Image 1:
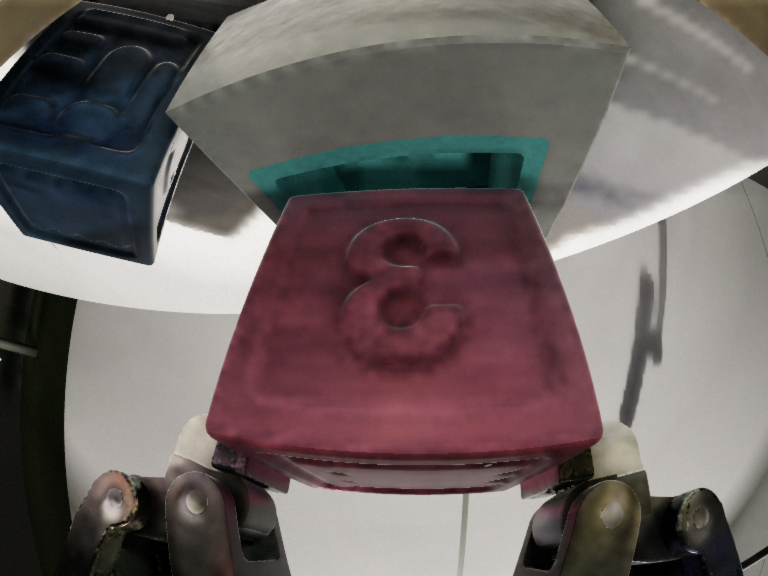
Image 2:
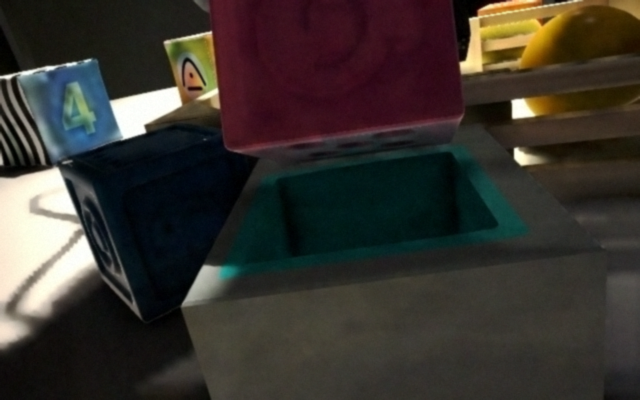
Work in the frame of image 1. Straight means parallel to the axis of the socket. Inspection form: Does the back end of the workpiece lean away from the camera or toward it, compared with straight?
The back end leans 23° toward the camera.
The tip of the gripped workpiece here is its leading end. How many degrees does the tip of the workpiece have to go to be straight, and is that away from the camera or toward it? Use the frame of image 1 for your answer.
23°, toward the camera
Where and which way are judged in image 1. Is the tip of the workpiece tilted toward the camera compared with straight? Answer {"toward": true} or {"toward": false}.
{"toward": false}
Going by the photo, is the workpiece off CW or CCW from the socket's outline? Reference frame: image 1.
It's off 6° CW.
